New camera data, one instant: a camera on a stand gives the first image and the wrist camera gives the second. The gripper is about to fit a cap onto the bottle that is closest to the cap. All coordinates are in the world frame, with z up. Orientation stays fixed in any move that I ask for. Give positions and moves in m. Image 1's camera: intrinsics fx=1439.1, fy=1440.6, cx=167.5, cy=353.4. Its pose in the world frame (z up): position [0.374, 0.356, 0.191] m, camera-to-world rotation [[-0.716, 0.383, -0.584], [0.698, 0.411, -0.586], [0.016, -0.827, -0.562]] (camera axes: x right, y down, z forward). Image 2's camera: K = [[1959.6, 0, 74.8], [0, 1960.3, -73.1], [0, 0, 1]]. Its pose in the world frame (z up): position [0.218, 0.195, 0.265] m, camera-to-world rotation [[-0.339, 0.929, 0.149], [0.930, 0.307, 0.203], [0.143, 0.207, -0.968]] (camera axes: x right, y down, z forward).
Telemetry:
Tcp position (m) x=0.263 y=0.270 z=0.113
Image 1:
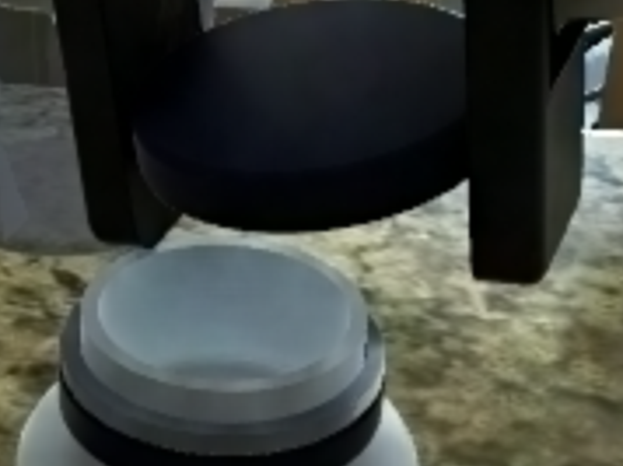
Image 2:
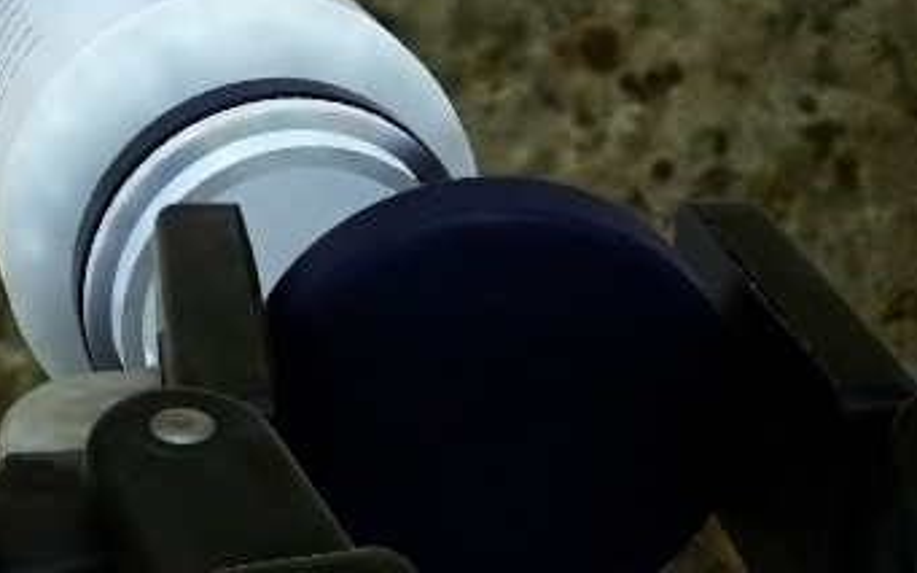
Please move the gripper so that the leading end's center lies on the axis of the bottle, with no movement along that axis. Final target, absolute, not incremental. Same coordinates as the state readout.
x=0.269 y=0.263 z=0.113
